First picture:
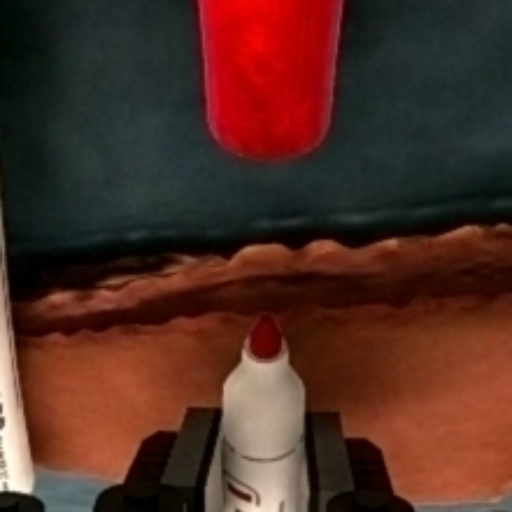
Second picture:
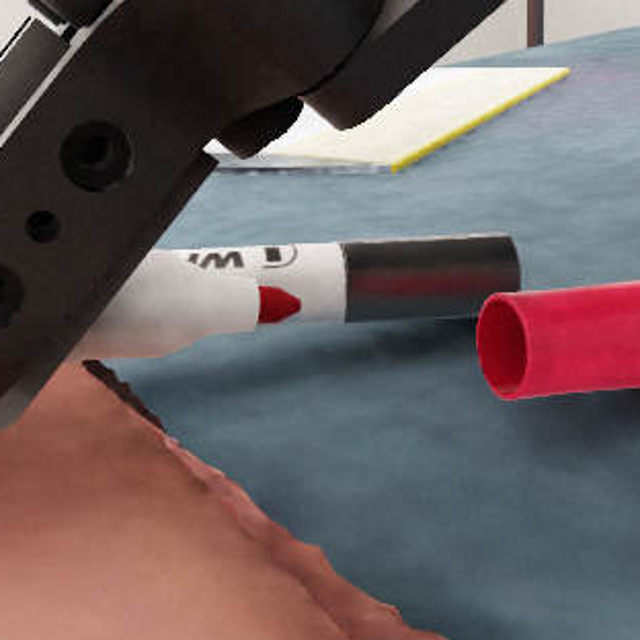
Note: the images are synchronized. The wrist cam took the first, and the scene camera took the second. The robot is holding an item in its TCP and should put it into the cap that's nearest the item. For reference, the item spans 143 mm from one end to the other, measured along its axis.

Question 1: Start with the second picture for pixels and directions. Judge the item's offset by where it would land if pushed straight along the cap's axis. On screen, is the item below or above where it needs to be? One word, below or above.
above
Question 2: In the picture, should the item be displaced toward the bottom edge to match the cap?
Yes
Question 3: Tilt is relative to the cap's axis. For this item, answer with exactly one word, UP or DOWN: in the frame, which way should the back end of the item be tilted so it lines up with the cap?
DOWN
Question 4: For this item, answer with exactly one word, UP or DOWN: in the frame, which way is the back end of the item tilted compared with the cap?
UP
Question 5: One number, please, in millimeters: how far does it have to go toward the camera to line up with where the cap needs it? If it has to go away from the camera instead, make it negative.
-3.0 mm
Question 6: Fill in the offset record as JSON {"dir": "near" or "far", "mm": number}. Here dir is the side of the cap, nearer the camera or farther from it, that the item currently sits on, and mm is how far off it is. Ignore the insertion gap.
{"dir": "near", "mm": 3.0}
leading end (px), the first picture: (266, 319)
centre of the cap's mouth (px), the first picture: (268, 121)
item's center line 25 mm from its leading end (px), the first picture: (263, 422)
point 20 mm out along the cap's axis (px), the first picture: (267, 232)
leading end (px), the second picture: (299, 305)
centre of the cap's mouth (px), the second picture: (501, 346)
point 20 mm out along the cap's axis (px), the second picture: (365, 359)
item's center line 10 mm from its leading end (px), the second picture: (220, 304)
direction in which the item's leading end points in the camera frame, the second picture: [0.94, 0.03, 0.33]
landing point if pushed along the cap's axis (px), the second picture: (507, 290)
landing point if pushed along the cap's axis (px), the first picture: (269, 165)
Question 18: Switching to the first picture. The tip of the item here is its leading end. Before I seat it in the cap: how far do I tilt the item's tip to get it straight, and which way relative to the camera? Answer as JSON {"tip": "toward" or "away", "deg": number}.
{"tip": "toward", "deg": 4.9}
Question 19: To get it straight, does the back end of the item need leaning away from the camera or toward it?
Away from the camera
